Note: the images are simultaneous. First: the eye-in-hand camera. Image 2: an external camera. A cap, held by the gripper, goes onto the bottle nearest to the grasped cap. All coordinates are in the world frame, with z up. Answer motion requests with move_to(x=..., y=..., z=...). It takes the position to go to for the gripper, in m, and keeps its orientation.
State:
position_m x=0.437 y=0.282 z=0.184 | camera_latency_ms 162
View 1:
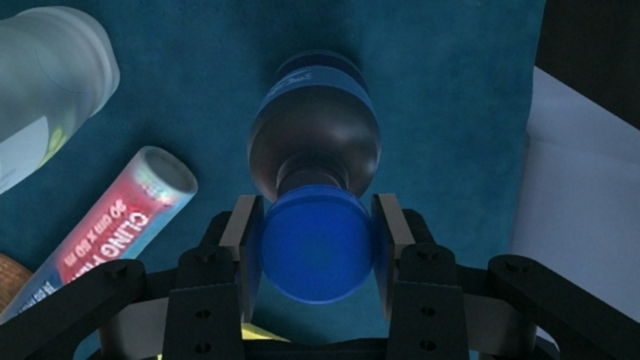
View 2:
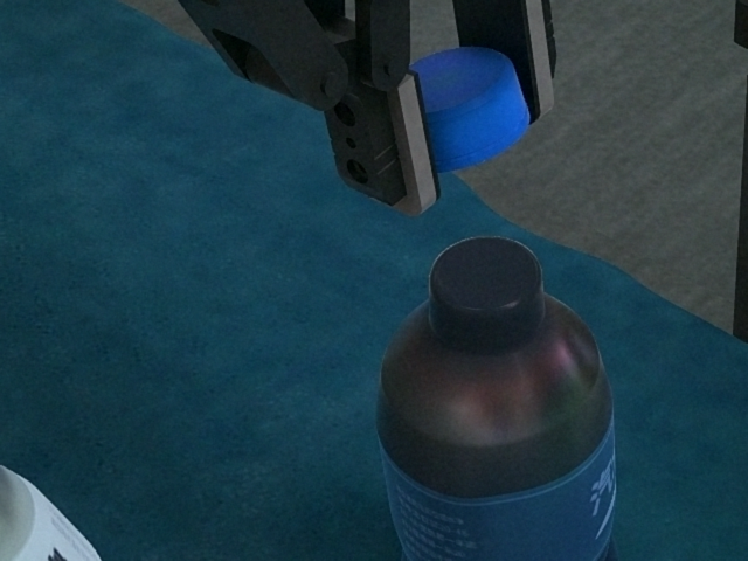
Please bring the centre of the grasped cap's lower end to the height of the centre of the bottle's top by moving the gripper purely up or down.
move_to(x=0.437, y=0.282, z=0.146)
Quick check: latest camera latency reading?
162 ms
